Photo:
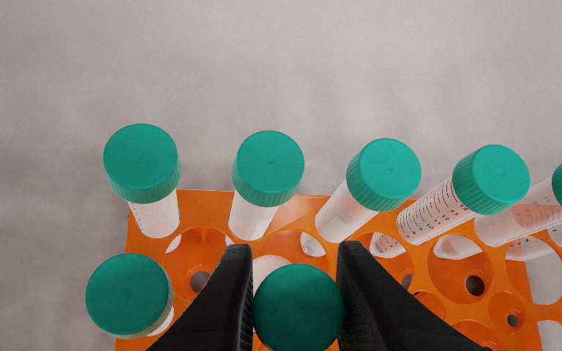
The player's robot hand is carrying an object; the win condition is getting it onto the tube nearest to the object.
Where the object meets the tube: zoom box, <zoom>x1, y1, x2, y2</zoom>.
<zoom>190, 191, 350, 351</zoom>
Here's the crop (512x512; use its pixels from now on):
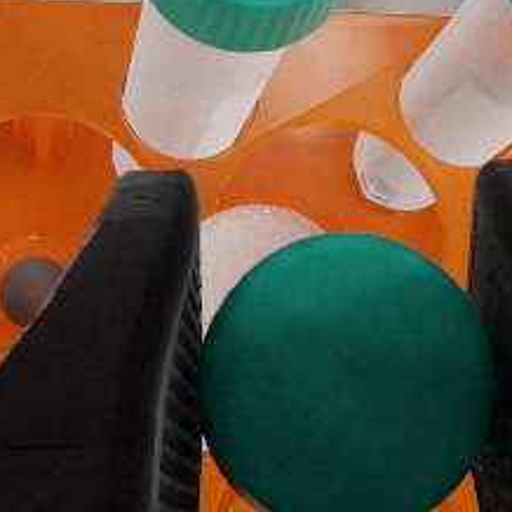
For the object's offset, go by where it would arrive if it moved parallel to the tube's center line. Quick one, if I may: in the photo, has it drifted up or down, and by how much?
Down, 7.2 mm
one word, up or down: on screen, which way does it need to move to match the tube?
up
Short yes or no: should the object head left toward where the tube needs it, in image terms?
Yes
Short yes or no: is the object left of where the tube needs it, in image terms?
No
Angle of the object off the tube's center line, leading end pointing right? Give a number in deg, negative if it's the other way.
8
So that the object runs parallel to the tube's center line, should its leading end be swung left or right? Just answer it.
left
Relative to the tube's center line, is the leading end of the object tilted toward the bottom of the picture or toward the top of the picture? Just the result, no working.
up
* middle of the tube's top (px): [259, 304]
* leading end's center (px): [340, 385]
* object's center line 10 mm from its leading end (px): [348, 379]
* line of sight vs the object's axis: 4 degrees
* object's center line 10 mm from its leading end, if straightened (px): [369, 372]
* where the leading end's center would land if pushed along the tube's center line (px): [316, 396]
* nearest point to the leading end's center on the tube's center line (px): [278, 286]
